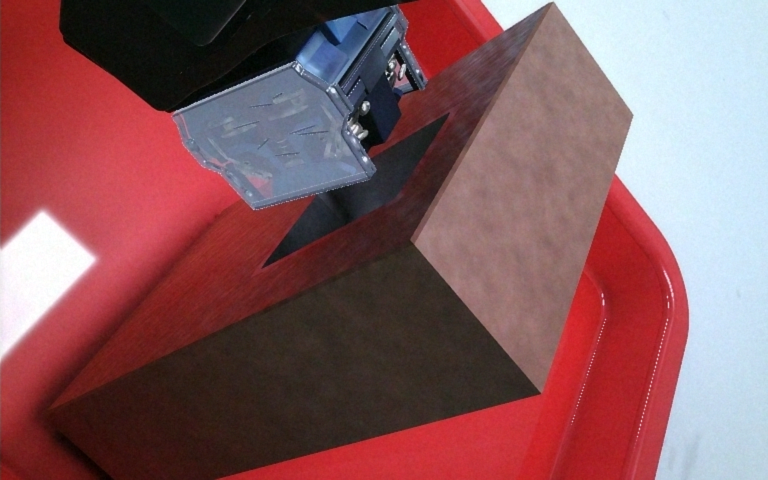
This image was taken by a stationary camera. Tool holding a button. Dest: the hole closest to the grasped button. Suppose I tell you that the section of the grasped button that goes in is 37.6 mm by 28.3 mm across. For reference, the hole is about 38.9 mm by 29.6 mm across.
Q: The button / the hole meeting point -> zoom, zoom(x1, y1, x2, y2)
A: zoom(110, 0, 560, 450)
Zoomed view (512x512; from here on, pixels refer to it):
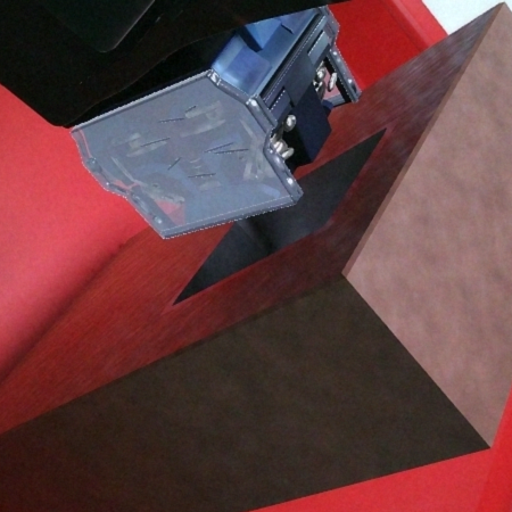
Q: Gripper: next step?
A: Swing the button's rear end 3.5 degrees left and 11.2 degrees to the far side, pivoting on its leading end. Turn it 4.3 degrees counterclockwise, as seen from its rear end. Shift the button 4 mm left and 2 mm to the far side. Then push it straight in.
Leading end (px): (262, 167)
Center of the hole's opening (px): (277, 218)
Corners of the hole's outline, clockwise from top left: (242, 211), (389, 125), (325, 226), (168, 308)
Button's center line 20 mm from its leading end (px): (190, 70)
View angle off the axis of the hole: 77.1 degrees
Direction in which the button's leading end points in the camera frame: [0.53, 0.70, 0.47]
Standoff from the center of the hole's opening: 9 mm
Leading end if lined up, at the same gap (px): (244, 179)
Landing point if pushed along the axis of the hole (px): (295, 206)
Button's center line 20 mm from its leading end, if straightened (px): (182, 72)
